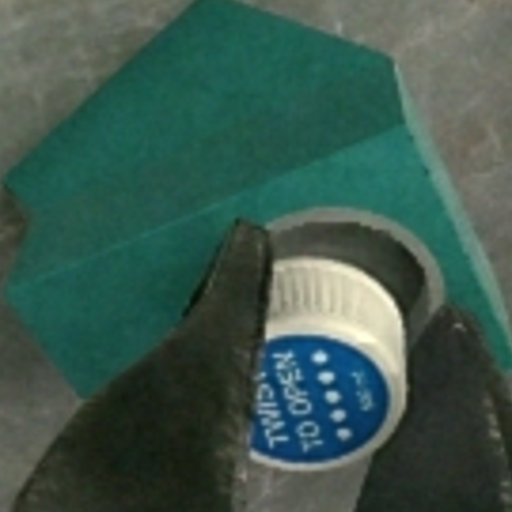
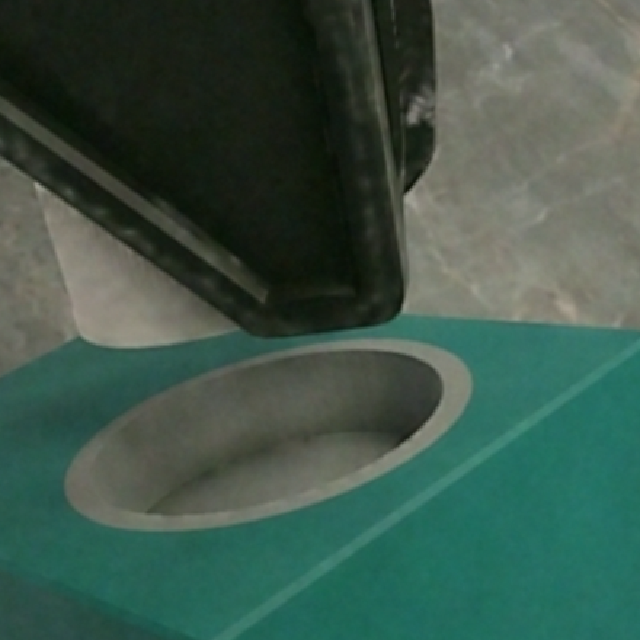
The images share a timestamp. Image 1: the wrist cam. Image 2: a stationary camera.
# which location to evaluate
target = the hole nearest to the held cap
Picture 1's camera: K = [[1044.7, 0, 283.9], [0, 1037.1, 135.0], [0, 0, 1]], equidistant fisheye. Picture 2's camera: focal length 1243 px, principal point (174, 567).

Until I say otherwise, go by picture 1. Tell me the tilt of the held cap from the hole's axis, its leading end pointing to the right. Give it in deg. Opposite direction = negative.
1
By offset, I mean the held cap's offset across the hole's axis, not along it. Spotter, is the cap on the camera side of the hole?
Yes
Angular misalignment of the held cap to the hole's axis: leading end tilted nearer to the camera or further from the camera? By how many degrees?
1° further
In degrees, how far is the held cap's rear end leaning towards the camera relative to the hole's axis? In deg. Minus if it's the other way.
1
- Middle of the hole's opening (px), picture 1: (330, 305)
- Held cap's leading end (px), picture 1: (305, 338)
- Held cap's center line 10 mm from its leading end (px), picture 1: (304, 378)
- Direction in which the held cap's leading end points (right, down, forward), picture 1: [0.03, -0.43, 0.90]
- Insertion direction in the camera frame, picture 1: [0.02, -0.44, 0.90]
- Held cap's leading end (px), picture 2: (238, 281)
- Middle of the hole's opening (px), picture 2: (261, 424)
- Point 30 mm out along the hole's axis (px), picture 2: (169, 96)
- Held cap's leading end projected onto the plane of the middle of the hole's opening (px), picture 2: (272, 403)
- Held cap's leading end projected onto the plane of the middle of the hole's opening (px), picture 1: (305, 294)
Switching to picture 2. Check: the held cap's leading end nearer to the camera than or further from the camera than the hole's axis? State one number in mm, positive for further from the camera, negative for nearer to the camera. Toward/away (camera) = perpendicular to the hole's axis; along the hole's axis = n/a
4.7
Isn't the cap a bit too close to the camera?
No
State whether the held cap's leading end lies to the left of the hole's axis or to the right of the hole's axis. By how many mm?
1.5 mm right
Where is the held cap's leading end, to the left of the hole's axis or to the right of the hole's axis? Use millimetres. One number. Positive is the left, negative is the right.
-1.5
